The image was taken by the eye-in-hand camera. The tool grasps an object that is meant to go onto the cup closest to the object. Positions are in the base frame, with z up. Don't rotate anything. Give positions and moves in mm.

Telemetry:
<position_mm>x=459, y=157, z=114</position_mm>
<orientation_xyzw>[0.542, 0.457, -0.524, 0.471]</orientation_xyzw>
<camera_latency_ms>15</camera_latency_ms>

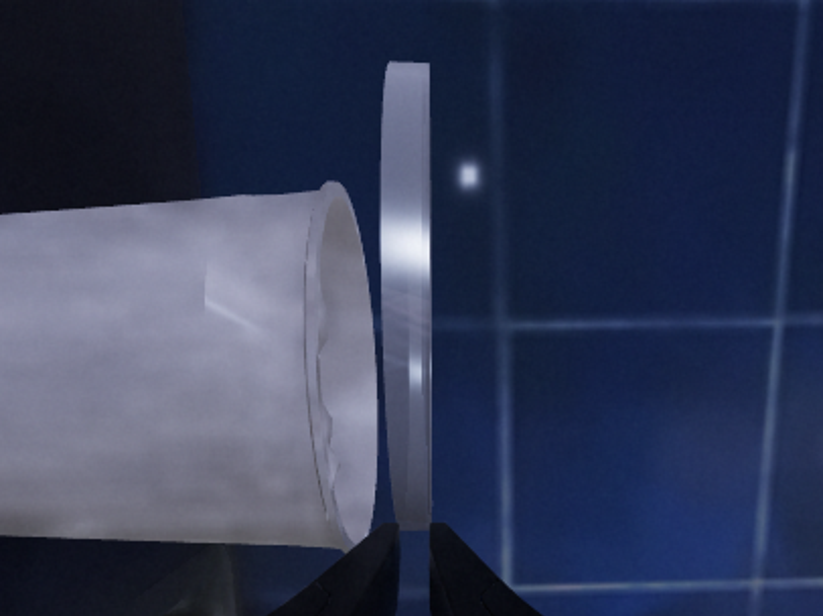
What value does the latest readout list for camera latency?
15 ms
